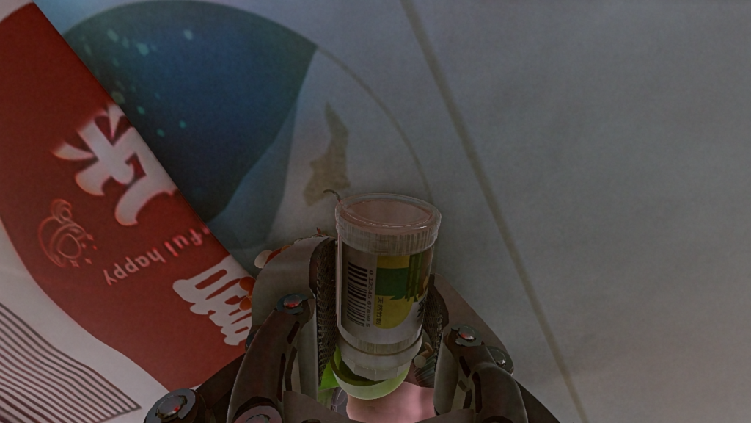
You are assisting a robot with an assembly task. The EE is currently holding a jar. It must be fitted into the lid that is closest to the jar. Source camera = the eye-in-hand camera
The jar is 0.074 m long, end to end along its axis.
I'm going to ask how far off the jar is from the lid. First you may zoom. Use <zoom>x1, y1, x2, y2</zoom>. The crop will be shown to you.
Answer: <zoom>190, 103, 510, 423</zoom>
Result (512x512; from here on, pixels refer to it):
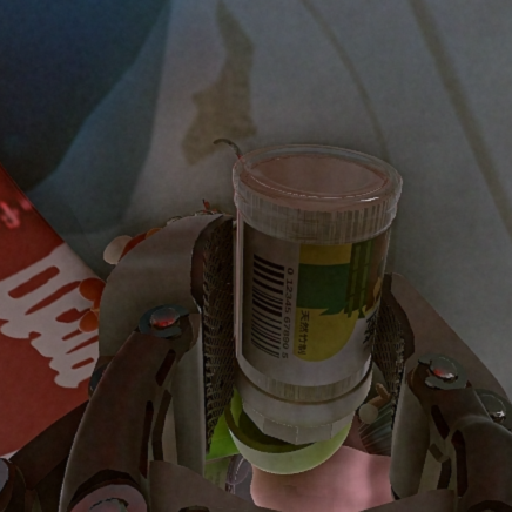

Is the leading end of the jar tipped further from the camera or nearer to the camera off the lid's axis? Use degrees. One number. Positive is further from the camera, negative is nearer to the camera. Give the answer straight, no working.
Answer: 3

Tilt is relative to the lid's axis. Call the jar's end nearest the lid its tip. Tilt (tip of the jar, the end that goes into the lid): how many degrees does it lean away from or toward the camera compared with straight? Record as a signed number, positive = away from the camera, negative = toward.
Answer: 3°

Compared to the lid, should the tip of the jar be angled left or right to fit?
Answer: Right.

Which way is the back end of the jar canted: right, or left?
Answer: It's canted right.

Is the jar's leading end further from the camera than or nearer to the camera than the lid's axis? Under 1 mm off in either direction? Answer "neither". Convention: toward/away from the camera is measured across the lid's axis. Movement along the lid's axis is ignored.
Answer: Nearer

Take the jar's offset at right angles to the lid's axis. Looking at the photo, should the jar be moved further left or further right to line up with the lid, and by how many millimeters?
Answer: Further left, 3.9 mm

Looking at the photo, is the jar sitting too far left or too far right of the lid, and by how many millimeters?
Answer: Too far right, 3.9 mm

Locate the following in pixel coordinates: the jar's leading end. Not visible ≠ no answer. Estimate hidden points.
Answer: (299, 388)

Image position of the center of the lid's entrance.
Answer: (287, 390)

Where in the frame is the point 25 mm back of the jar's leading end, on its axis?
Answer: (304, 324)

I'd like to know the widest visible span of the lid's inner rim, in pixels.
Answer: 117 px

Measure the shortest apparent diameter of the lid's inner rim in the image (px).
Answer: 93 px

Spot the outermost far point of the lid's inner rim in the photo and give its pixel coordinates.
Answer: (278, 349)

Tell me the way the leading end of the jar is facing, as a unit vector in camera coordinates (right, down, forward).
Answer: [-0.06, 0.93, 0.35]

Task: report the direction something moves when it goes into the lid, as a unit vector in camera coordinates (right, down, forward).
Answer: [0.18, 0.92, 0.34]

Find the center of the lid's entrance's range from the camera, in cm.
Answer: 15.8 cm

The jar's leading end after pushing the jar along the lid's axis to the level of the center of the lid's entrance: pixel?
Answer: (303, 403)

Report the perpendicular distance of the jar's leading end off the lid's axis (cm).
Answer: 0.81 cm
